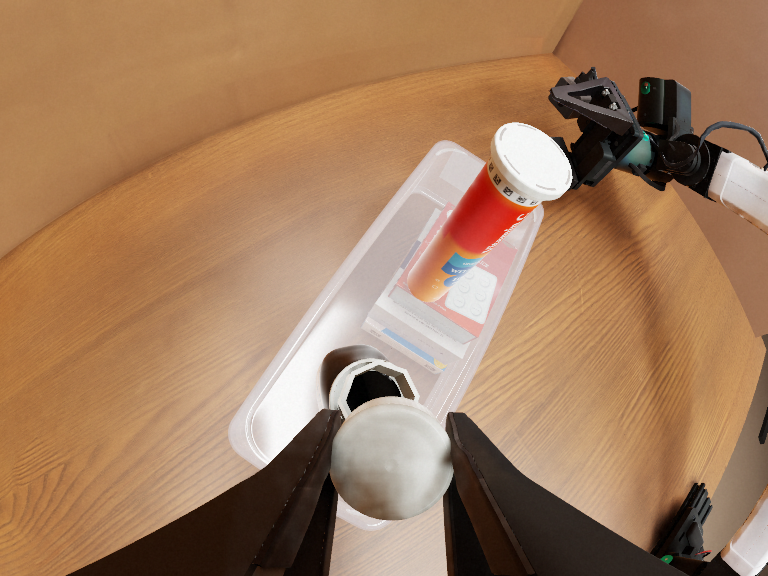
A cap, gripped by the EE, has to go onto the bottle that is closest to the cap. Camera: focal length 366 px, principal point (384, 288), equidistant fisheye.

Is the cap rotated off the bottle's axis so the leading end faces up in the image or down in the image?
Up

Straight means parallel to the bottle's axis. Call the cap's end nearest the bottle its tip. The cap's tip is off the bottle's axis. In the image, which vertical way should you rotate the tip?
Down

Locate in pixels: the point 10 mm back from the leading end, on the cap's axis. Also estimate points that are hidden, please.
(391, 459)

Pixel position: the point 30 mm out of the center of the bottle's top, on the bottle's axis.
(407, 392)

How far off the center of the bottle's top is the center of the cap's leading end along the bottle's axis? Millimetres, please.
Unclear from nearly end-on: about 11 to 23 mm. A look from the side would help.

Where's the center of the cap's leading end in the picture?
(391, 450)

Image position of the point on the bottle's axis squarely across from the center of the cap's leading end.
(390, 396)

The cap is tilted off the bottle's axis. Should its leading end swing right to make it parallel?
No

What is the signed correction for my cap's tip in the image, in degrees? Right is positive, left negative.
-13°

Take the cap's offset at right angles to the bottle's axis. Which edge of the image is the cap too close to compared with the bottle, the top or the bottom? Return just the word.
bottom

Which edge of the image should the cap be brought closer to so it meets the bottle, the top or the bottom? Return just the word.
top

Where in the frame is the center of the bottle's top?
(381, 399)

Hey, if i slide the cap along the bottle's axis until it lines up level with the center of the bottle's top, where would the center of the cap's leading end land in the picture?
(381, 446)

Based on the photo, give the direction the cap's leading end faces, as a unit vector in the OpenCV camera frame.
[0.02, 0.21, 0.98]
